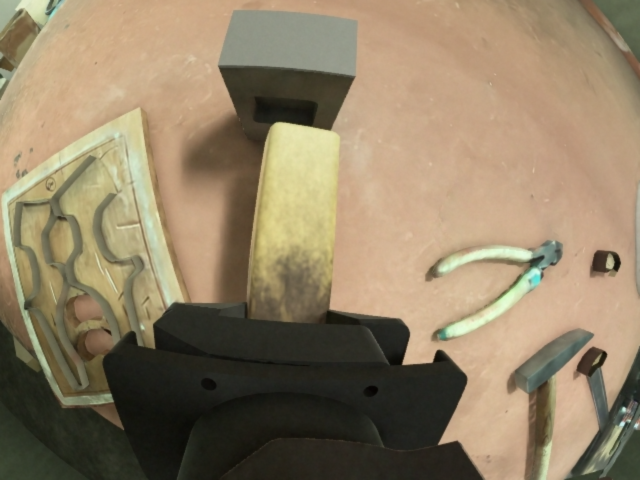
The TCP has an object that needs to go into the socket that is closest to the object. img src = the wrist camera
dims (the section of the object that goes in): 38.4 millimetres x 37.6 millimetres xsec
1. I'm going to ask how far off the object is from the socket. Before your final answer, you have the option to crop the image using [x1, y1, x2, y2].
[120, 60, 410, 350]
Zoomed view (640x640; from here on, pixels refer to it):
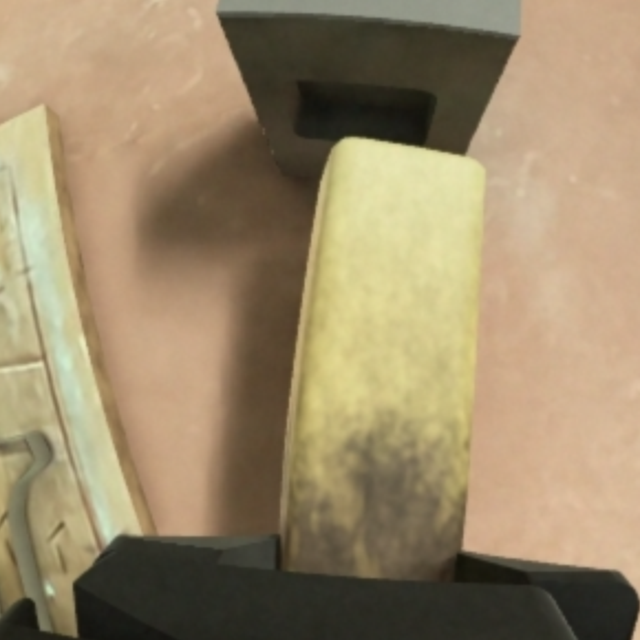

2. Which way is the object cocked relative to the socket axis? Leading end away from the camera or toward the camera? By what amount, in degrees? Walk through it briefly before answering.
If it were straight, the object would be seen about 71° from end-on
It's seen about 70° from end-on
Its tail end leans 71 - 70 = 1° toward the camera, so its leading end points away from the camera
So: 1 degree away

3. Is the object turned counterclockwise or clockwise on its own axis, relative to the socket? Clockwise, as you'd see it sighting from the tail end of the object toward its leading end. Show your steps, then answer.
Across its leading end, its midline runs from x=329, y=158 to x=464, y=180
Matched to the socket, that would run from x=329, y=162 to x=467, y=177
So it's rolled about 9° clockwise
So: Clockwise

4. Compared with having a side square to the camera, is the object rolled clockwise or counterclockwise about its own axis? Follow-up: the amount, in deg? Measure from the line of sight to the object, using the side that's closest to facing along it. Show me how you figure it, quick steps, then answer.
Across its leading end, its midline runs from x=329, y=158 to x=464, y=180
Square to the camera, that would run from x=329, y=162 to x=467, y=176
So it's rolled about 10° clockwise
So: 10 degrees clockwise

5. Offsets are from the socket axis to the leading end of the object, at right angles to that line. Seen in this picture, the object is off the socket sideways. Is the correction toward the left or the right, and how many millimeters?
Toward the left, 11.6 mm

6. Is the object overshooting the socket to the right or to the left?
right

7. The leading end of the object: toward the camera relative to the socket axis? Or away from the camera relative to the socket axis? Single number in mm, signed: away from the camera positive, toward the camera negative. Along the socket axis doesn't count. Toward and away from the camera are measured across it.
-2.2

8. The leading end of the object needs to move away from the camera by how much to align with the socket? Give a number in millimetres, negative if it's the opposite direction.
2.2

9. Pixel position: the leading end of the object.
x=398, y=169

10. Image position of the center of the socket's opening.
x=359, y=116

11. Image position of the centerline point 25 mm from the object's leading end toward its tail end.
x=388, y=263

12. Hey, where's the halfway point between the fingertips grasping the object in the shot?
x=359, y=564

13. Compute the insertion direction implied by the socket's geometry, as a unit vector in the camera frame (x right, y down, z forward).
[0.08, -1.00, -0.02]

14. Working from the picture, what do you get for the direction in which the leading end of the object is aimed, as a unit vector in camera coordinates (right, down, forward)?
[0.09, -1.00, 0.00]

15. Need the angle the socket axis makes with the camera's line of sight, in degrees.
66

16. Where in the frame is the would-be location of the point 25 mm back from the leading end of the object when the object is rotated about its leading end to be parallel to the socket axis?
x=389, y=263

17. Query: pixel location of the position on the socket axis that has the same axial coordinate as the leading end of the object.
x=353, y=167

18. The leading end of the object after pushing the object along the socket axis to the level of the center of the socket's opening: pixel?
x=403, y=117
